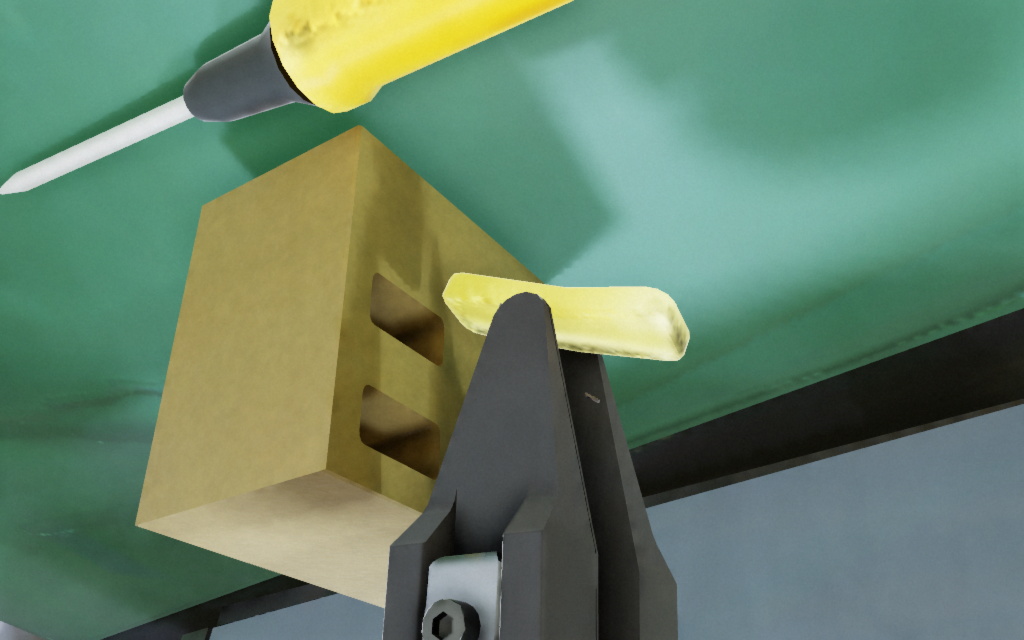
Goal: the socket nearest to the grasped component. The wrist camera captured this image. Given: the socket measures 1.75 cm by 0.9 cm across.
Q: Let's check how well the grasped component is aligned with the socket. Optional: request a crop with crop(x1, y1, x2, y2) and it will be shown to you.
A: crop(280, 80, 730, 530)
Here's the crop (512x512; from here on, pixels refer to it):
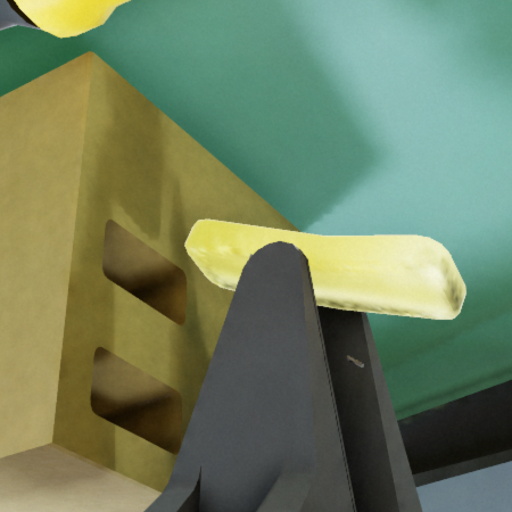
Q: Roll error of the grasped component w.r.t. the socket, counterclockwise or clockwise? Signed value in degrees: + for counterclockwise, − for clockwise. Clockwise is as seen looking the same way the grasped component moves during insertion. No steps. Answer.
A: -6
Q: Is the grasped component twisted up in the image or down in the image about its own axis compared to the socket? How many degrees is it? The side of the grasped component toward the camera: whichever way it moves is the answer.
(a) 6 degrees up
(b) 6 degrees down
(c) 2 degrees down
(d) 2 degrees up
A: a
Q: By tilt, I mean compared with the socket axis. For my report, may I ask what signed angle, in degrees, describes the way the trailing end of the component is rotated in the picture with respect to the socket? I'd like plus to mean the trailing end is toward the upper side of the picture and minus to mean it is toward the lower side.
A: -22°
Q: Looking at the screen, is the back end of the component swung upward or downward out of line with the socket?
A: downward
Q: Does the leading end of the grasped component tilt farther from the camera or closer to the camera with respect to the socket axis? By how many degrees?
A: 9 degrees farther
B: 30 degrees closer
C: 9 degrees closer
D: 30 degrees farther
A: A
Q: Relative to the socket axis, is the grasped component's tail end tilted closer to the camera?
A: yes
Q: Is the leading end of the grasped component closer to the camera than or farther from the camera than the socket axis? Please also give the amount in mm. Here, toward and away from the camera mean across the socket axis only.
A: closer, 2.4 mm
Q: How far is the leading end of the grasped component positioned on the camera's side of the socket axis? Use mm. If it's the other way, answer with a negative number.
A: 2.4
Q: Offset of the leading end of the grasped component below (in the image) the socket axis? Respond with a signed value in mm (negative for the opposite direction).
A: 0.0
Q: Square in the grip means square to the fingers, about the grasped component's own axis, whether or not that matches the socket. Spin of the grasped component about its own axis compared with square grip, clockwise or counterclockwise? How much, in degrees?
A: clockwise, 11 degrees
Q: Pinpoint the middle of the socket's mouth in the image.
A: (146, 273)
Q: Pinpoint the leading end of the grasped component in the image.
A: (200, 253)
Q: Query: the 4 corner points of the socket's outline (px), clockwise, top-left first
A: (106, 215), (187, 273), (185, 329), (101, 274)
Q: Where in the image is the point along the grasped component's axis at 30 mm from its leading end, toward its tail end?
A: (414, 280)
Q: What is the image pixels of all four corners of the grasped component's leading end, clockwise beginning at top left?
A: (187, 217), (224, 262), (213, 288), (174, 244)
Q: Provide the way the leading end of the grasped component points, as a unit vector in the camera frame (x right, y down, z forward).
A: [-0.83, -0.11, 0.54]
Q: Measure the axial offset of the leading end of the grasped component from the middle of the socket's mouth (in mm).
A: 10.4 mm
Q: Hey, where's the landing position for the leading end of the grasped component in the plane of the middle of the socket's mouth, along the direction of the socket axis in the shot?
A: (137, 277)
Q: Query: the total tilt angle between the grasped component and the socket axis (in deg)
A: 24 degrees
